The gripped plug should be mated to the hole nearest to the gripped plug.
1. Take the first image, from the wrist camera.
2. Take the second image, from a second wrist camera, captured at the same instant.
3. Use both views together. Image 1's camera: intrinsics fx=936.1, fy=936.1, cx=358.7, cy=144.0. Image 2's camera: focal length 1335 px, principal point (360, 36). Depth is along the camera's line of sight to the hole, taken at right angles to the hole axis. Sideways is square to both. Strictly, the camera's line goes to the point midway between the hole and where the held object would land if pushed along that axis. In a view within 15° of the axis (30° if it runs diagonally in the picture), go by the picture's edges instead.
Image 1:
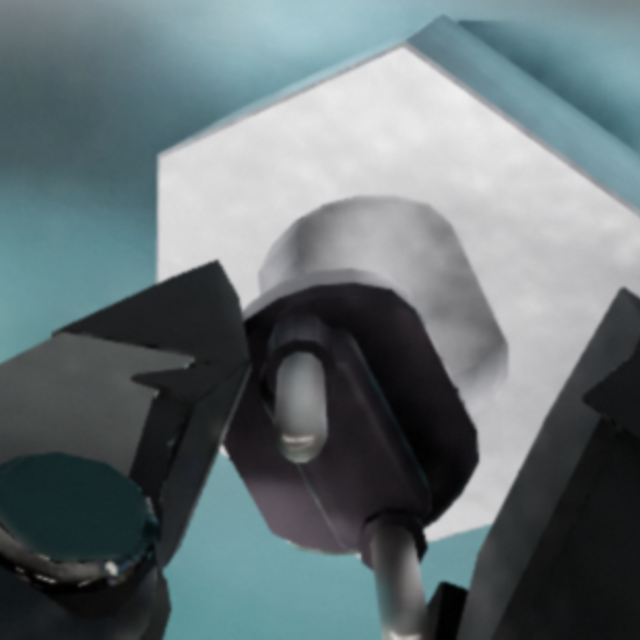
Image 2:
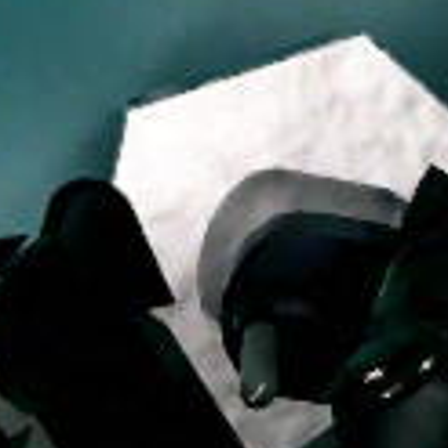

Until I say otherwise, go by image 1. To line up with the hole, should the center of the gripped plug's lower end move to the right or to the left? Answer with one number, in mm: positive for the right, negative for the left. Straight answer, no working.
0

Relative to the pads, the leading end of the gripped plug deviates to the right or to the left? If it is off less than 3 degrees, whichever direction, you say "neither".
neither

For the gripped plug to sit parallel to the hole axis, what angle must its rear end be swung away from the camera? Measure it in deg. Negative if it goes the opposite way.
12

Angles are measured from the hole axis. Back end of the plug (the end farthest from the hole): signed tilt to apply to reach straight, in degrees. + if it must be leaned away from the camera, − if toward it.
12°
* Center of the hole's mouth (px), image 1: (380, 322)
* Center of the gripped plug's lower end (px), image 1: (341, 397)
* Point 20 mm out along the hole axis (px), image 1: (342, 399)
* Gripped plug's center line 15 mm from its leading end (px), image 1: (348, 466)
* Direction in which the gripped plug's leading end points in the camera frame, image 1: [-0.06, -0.15, 0.99]
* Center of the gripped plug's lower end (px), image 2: (334, 297)
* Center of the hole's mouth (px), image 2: (313, 271)
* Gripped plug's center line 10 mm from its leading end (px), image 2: (337, 335)
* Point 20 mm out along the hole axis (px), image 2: (333, 297)
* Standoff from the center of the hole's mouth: 20 mm
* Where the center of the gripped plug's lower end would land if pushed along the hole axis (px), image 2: (315, 271)
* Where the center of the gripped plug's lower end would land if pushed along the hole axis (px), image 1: (380, 320)
